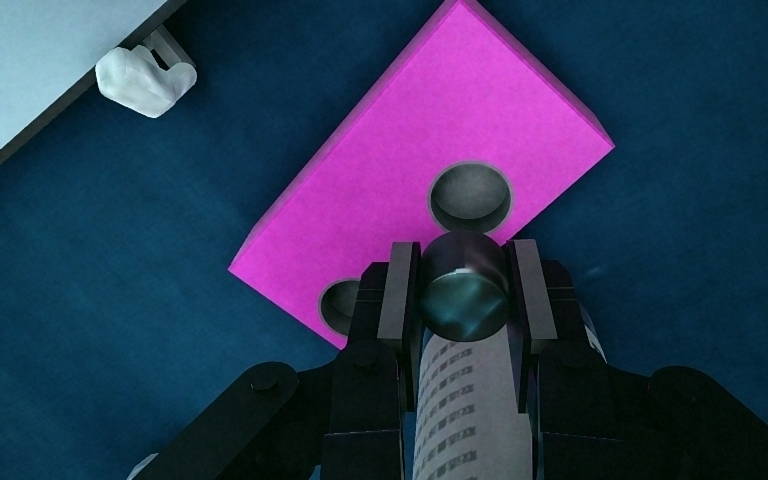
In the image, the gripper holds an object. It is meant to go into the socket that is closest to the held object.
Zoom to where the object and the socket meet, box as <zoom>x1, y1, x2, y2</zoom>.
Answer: <zoom>290, 130, 510, 350</zoom>
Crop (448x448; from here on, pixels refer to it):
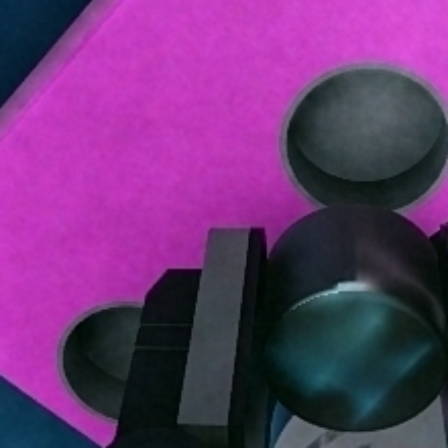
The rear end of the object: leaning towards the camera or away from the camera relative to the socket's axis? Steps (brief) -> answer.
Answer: Leading end at [352, 275]
10 mm back along its center line: [353, 323]
If it were straight, that would be at [353, 318]
The difference has a component of 5.3 px away from the camera
At about 6.84 px/mm, that's 5.3 / 6.84 = 0.8 mm
Its rear end leans asin(0.8 / 10) = 5° that way, so its leading end points towards the camera
So: Away
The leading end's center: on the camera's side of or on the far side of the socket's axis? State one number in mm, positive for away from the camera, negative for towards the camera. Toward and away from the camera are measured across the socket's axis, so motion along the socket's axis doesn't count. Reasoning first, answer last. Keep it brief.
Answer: Leading end at [352, 275], socket at [367, 144]
Gap along the axis ≈ 24.0 mm
Pushed straight in, it lands at [350, 189]
Its miss has a component of 44.7 px away from the camera
Scale that way ≈ 6.2 px/mm
Offset = 44.7 / 6.2 = 7.2 mm
So: 7.2
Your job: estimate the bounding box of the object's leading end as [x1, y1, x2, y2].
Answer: [265, 202, 440, 343]
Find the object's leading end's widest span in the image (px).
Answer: 175
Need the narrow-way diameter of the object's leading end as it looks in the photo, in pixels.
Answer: 140
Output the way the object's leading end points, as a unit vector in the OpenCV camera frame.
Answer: [0.09, -0.55, 0.83]
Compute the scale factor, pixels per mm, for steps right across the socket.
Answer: 7.1
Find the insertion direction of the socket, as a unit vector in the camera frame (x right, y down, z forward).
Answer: [0.10, -0.49, 0.87]
